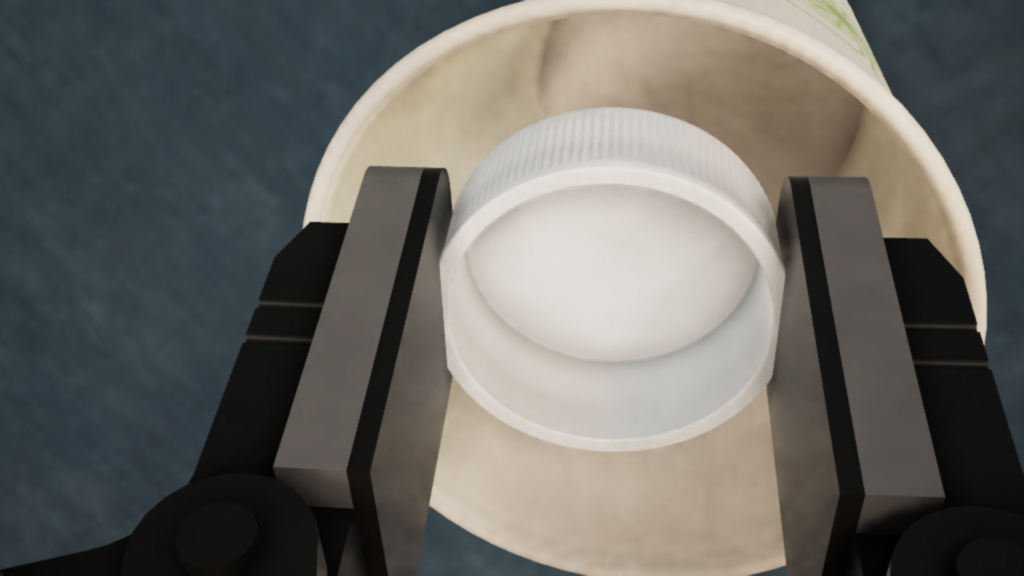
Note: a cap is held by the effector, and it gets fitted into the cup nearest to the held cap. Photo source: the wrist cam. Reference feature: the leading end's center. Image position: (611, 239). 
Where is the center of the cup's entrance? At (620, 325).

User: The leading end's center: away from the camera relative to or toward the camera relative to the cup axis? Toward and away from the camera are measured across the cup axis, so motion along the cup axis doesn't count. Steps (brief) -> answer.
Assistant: Leading end at (611, 239), cup at (620, 325)
Gap along the axis ≈ 8.2 mm
Pushed straight in, it lands at (625, 205)
Its miss has a component of 114.7 px toward the camera
Scale that way ≈ 8.24 px/mm
Offset = 114.7 / 8.24 = 13.9 mm
Final answer: toward

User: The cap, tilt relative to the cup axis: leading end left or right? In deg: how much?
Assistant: 11° left

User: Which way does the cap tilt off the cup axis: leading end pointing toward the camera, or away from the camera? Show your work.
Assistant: Leading end at (611, 239)
10 mm back along its center line: (609, 301)
If it were straight, that would be at (593, 286)
The difference has a component of 9.5 px away from the camera
At about 9.47 px/mm, that's 9.5 / 9.47 = 1.0 mm
Its rear end leans asin(1.0 / 10) = 6° that way, so its leading end points toward the camera
Final answer: toward

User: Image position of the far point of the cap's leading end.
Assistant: (568, 354)

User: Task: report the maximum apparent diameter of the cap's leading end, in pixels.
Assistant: 315

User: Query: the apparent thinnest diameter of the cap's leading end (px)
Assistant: 258

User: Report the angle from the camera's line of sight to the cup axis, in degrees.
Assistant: 31

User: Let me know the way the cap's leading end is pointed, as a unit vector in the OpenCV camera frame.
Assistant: [0.09, -0.60, 0.80]

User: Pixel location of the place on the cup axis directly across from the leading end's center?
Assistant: (607, 364)
